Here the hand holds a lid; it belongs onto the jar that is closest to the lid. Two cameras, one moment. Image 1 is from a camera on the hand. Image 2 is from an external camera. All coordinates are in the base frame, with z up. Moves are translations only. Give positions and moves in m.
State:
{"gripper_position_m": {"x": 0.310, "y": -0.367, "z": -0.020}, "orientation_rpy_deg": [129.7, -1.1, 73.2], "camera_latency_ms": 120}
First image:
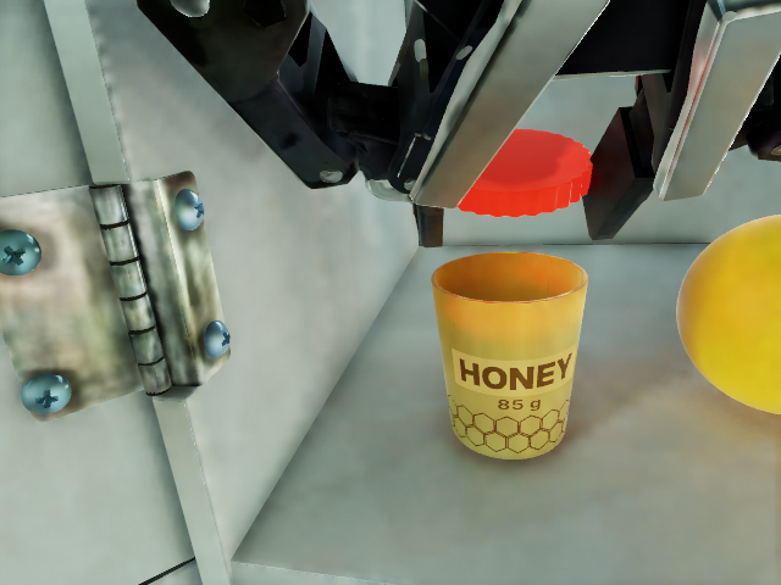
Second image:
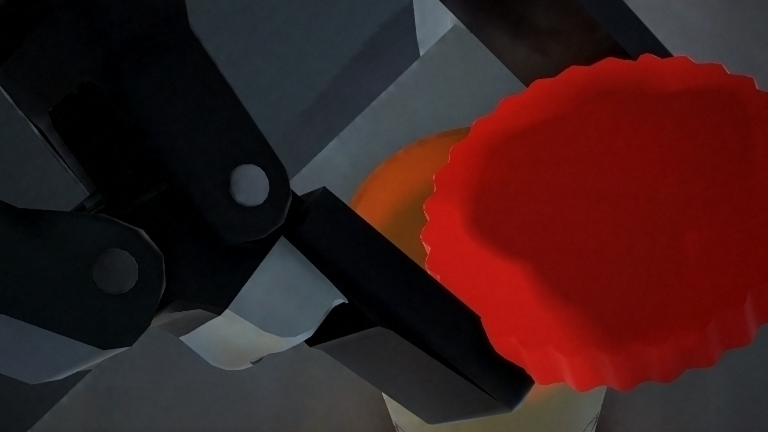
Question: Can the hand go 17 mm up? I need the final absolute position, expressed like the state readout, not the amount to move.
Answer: {"x": 0.310, "y": -0.367, "z": -0.003}
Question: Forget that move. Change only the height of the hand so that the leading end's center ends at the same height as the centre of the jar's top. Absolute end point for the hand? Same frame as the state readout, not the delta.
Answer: {"x": 0.310, "y": -0.367, "z": -0.044}
